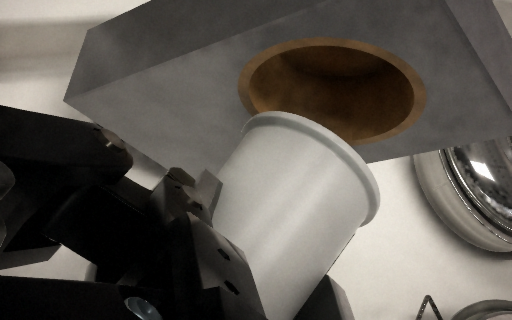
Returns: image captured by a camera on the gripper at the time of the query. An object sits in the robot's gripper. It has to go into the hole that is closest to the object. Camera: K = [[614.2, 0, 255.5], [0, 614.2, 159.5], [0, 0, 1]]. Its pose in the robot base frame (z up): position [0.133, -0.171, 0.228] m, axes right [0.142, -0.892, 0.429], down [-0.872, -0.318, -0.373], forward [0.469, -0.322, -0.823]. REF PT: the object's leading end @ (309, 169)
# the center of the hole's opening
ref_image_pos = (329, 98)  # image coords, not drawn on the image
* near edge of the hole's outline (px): (336, 46)
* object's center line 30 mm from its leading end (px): (254, 246)
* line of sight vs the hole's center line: 56 deg
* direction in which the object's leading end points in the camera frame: [0.54, -0.69, 0.48]
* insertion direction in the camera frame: [0.14, -0.87, 0.47]

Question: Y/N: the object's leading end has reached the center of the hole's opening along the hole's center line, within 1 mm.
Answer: no
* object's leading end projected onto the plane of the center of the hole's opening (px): (315, 120)
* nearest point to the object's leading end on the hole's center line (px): (324, 150)

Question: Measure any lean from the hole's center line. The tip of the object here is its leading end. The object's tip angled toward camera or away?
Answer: away

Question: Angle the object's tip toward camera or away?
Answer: toward

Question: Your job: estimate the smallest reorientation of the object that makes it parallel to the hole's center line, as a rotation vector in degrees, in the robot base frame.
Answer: [0, 6, 25]

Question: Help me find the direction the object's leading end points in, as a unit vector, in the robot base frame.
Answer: [0.90, -0.42, 0.10]

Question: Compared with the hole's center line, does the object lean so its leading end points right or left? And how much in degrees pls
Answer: right, 25 deg

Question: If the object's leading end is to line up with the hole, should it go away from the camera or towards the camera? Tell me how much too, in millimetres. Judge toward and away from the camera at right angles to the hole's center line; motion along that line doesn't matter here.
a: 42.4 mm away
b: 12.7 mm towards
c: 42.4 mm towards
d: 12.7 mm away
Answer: b

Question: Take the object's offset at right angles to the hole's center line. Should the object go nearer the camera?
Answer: Yes

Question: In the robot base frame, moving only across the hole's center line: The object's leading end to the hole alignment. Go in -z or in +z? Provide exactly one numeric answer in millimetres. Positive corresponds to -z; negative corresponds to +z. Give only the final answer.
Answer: -12.9
